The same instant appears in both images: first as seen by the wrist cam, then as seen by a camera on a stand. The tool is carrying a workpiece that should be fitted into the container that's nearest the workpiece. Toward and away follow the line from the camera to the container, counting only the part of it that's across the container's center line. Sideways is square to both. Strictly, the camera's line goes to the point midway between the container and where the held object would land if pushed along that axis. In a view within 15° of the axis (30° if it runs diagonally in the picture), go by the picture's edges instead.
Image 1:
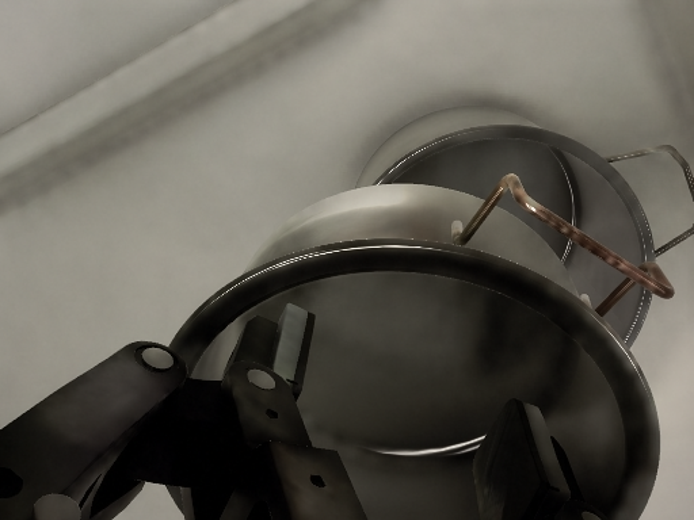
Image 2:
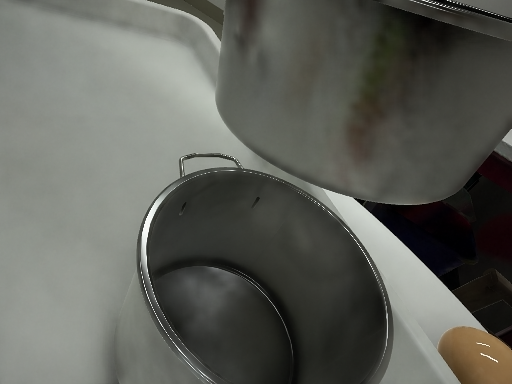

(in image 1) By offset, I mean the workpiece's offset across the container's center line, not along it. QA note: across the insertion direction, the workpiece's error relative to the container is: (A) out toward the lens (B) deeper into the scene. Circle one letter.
A
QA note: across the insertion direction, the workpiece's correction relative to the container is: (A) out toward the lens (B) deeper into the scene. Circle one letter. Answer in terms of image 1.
B
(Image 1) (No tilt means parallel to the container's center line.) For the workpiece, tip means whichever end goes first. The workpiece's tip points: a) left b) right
b
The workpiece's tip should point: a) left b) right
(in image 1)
a
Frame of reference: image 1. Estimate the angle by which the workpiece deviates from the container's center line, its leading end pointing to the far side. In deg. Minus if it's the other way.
-9
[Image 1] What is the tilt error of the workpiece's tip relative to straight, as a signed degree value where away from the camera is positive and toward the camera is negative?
-9°
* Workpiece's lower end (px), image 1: (405, 333)
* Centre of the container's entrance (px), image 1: (494, 286)
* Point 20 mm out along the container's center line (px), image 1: (506, 311)
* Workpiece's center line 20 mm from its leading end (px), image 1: (401, 384)
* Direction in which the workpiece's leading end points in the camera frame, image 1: [0.11, -0.50, 0.86]
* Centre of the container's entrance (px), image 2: (278, 261)
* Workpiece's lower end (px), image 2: (335, 131)
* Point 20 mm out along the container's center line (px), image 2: (307, 226)
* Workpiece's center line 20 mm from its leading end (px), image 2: (358, 74)
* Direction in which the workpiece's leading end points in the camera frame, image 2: [-0.23, 0.78, 0.57]
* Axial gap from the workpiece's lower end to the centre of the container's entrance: 40.3 mm
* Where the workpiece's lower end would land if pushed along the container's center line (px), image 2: (281, 206)
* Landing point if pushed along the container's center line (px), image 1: (397, 277)
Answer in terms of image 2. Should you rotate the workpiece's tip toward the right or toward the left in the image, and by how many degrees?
Toward the left, 13°
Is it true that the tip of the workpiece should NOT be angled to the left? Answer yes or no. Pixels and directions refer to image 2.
no
